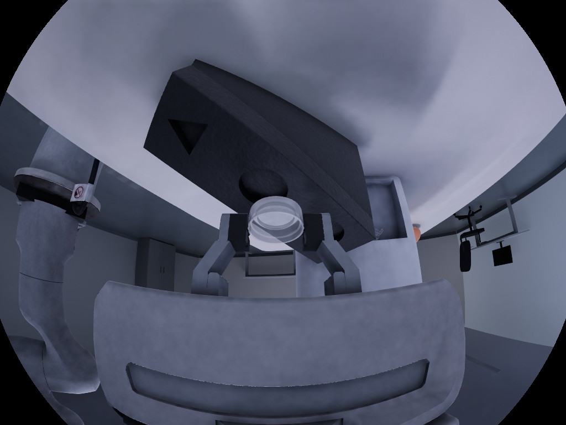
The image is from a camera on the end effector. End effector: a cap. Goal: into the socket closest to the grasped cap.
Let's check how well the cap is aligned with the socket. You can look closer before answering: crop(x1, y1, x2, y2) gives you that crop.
crop(200, 110, 350, 260)
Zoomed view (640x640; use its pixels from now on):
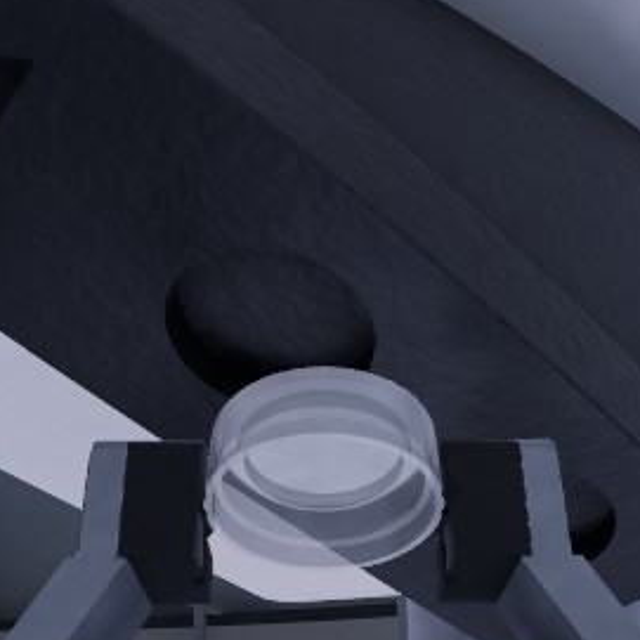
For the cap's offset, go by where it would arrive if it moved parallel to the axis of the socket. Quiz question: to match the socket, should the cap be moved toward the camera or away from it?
Toward it
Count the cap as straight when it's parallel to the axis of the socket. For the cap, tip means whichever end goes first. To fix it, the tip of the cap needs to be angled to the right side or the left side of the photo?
It needs to be angled to the right side.
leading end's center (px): [323, 440]
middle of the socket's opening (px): [267, 333]
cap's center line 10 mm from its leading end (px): [323, 498]
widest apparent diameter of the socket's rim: 215 px
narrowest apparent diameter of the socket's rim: 159 px
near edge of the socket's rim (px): [288, 249]
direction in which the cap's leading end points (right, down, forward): [-0.02, -0.77, 0.63]
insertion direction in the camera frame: [0.15, -0.72, 0.68]
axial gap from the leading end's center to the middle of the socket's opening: 15.7 mm
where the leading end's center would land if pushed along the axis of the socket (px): [341, 366]
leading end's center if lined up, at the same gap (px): [243, 406]
